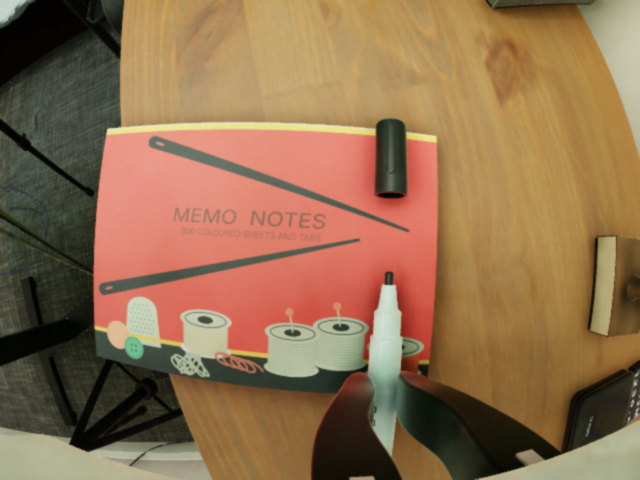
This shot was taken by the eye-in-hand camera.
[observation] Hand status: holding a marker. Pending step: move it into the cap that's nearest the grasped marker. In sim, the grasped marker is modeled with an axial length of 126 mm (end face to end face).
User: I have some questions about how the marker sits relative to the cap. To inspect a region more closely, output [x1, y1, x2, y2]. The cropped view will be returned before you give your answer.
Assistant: [270, 110, 490, 330]
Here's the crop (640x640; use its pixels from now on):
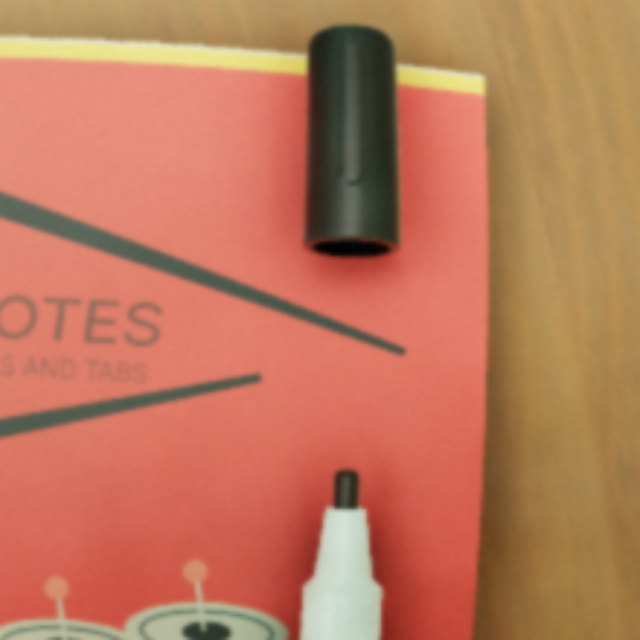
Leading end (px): (347, 469)
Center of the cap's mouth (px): (351, 248)
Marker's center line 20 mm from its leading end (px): (341, 600)
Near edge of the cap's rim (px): (351, 239)
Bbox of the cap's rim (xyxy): [311, 239, 391, 256]
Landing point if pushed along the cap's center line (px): (354, 251)
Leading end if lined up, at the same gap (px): (344, 469)
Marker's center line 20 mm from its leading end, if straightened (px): (339, 600)
